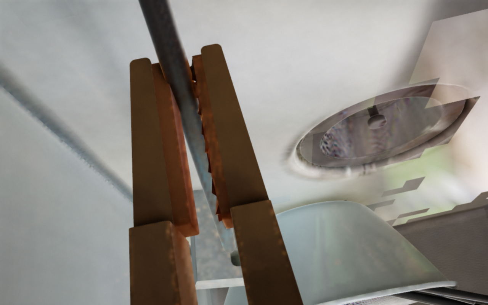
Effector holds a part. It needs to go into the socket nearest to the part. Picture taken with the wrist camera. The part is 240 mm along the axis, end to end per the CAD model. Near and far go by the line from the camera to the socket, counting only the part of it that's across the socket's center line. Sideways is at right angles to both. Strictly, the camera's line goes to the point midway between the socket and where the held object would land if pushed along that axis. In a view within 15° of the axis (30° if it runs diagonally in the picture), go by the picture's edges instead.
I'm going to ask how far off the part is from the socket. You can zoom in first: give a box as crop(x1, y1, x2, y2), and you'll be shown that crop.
crop(150, 190, 250, 290)
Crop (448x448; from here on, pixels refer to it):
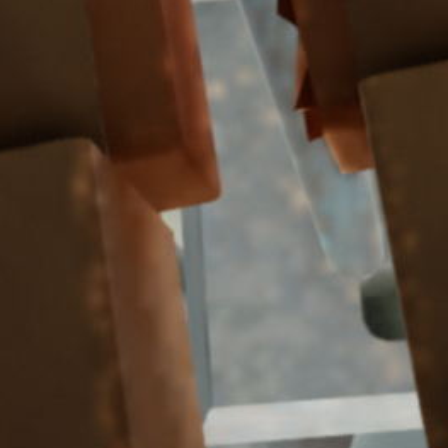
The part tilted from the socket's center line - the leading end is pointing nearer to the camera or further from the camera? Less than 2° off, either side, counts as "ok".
Further
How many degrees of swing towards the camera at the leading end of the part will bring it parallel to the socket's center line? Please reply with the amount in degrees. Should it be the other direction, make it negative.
10
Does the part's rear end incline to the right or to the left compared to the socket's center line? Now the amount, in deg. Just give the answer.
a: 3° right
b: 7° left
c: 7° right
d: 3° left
b
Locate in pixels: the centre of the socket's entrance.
(397, 300)
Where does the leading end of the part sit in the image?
(355, 246)
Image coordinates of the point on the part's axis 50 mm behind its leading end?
(328, 158)
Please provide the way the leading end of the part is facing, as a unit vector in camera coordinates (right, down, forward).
[0.03, 0.37, 0.93]
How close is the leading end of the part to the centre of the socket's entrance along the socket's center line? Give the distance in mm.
22.2 mm
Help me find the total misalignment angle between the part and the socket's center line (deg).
12°
